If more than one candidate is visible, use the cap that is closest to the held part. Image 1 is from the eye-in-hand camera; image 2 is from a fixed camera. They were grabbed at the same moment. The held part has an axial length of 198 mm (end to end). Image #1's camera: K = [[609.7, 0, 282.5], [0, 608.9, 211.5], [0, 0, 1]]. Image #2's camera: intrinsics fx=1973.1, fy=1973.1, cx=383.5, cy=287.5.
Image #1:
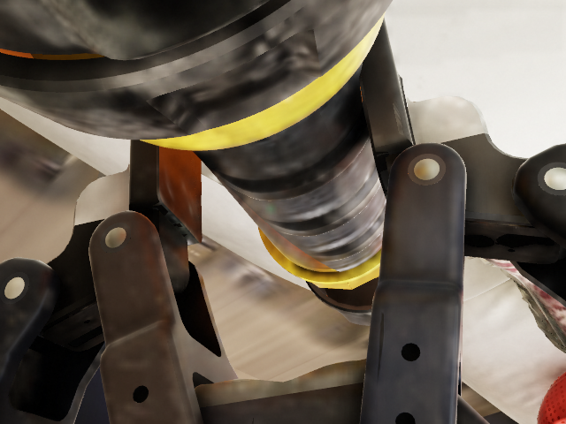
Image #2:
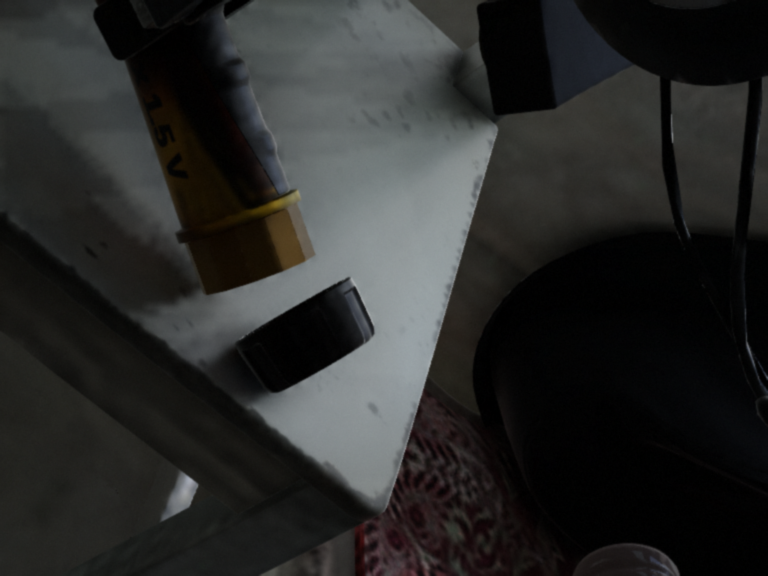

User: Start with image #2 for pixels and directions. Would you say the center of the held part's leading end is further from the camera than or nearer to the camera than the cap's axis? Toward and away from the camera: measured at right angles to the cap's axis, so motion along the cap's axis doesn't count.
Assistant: nearer
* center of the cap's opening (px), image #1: (363, 249)
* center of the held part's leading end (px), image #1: (340, 229)
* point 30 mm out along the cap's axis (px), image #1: (348, 213)
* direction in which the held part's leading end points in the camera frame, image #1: [0.23, 0.30, 0.93]
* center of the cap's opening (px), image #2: (292, 309)
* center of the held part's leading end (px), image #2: (259, 274)
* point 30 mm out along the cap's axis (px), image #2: (253, 242)
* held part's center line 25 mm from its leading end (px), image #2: (237, 213)
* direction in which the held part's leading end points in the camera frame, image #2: [0.33, 0.93, 0.12]
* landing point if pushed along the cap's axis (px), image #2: (282, 315)
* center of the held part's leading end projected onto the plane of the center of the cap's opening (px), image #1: (349, 249)
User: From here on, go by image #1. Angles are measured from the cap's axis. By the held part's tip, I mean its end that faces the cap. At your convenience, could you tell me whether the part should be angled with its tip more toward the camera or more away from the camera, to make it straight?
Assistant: Toward
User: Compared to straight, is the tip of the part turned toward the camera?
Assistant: No
